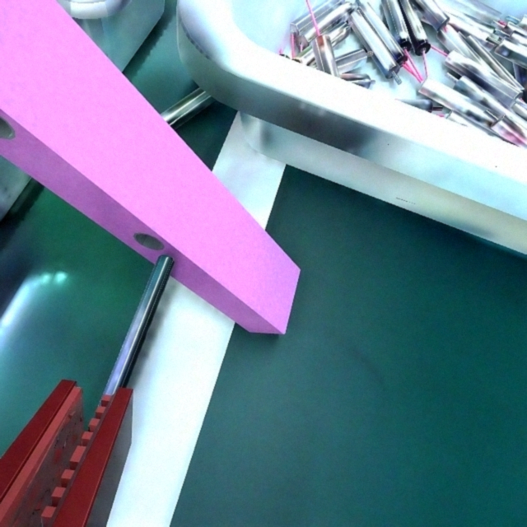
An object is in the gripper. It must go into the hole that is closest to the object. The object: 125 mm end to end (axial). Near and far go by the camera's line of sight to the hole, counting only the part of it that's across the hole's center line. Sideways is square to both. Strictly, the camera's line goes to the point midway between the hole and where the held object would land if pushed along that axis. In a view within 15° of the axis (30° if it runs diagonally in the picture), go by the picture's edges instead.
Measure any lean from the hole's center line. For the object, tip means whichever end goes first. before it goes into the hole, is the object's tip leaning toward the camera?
yes

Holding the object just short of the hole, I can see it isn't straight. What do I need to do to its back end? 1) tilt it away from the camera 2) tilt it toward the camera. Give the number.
2

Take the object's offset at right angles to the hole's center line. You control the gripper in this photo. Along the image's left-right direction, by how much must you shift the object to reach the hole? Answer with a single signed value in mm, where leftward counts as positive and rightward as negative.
+7.5 mm
